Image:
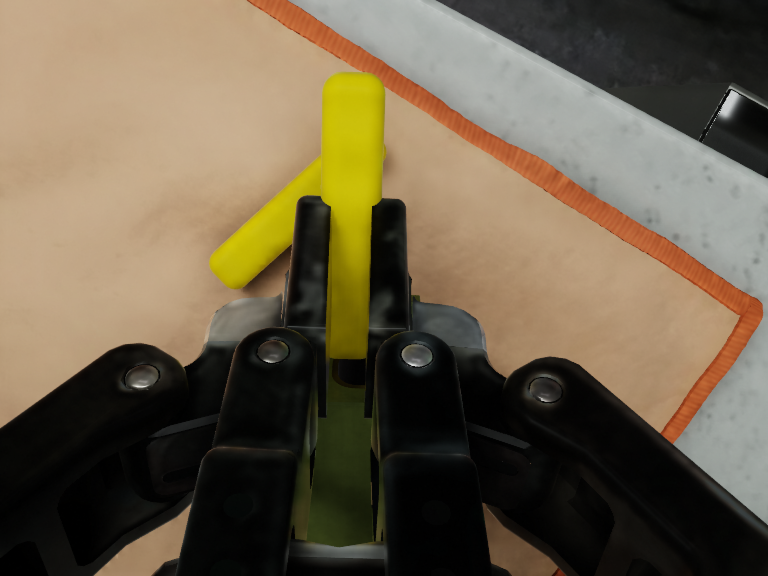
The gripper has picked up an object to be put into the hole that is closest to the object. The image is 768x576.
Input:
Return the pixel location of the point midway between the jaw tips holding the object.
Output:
(350, 239)
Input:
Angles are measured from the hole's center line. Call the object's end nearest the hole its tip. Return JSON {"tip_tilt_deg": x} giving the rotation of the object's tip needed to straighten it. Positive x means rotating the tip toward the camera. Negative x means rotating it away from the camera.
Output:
{"tip_tilt_deg": -10}
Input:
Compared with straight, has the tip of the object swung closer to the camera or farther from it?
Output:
closer
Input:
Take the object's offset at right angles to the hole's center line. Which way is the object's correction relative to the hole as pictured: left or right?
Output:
Right
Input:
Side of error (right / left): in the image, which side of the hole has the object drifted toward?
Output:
Left
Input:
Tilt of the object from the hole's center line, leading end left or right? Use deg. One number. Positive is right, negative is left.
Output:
0
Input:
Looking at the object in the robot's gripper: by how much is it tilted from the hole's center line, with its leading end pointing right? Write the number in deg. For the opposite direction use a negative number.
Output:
0
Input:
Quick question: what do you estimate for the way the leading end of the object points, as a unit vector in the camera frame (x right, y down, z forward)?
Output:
[-0.04, 0.95, 0.32]
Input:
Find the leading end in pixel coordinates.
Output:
(347, 355)
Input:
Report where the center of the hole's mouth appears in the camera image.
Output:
(368, 368)
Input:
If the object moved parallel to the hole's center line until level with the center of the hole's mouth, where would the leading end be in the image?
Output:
(347, 356)
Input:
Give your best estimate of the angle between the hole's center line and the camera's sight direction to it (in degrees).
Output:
56
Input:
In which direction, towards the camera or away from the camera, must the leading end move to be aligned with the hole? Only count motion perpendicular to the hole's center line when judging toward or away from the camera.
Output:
Towards
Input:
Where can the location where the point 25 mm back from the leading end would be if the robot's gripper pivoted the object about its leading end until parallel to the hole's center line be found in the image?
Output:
(350, 242)
